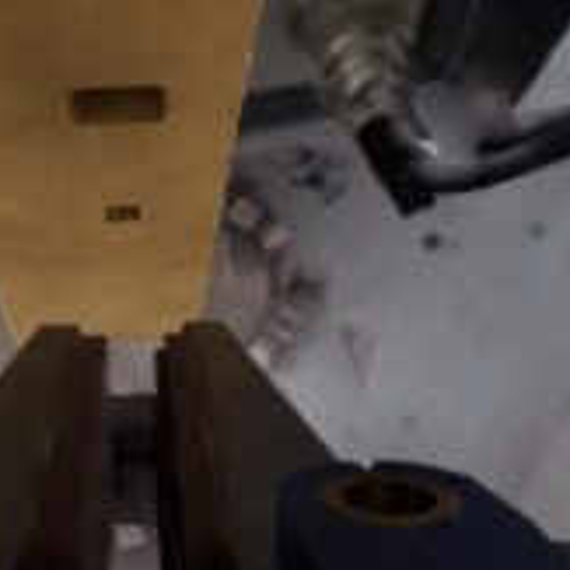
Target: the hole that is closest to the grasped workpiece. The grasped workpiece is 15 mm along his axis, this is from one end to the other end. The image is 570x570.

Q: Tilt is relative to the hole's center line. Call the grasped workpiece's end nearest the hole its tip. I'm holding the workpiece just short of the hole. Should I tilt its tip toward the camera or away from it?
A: Away from the camera.
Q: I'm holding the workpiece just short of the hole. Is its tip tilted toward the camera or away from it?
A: Toward the camera.
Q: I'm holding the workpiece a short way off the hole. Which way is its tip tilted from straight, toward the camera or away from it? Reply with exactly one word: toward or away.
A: toward
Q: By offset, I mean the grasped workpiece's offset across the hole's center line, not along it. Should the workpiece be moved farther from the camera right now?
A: Yes
